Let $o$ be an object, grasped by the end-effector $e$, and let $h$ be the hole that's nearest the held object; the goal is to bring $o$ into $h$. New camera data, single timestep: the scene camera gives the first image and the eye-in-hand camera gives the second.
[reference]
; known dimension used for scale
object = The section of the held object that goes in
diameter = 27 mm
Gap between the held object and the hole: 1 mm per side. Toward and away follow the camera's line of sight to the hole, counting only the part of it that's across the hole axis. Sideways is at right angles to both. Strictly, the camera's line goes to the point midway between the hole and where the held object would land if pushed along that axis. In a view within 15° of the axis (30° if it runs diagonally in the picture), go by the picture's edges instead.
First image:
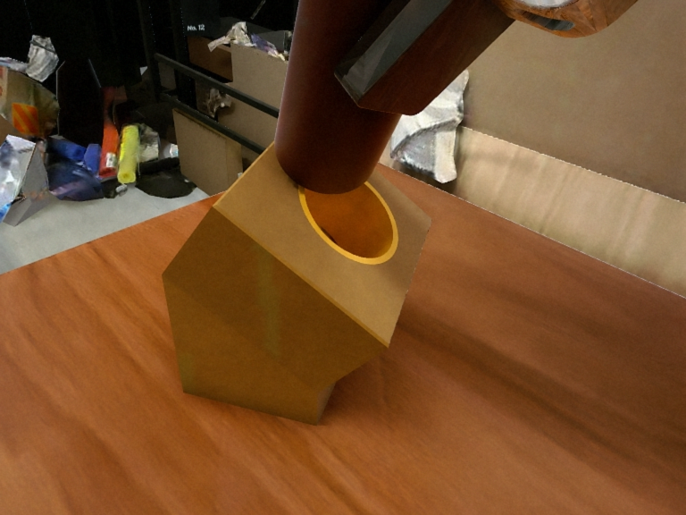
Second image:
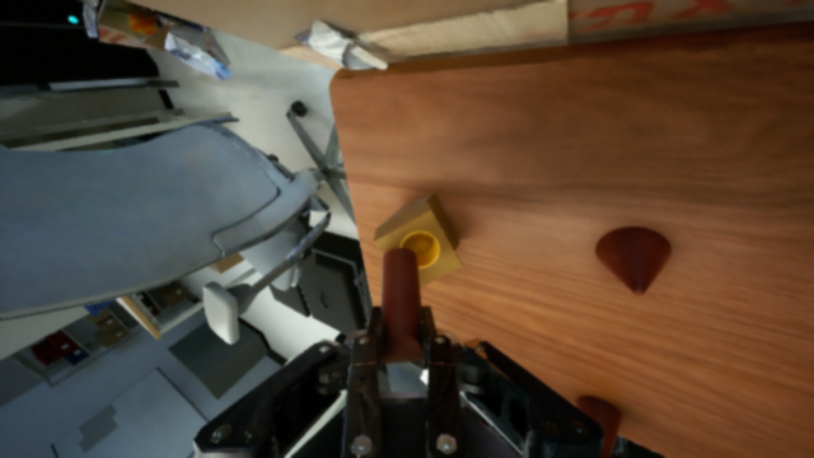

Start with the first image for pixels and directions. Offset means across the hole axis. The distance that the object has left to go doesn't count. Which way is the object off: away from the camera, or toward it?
away

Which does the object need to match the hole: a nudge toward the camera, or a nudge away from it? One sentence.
It needs a nudge toward the camera.

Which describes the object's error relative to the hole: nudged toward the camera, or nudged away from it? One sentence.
It's nudged away from the camera.

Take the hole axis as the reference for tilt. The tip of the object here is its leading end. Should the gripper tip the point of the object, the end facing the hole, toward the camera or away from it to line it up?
Toward the camera

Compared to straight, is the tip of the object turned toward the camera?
No

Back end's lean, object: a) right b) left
b

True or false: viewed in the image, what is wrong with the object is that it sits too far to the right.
False
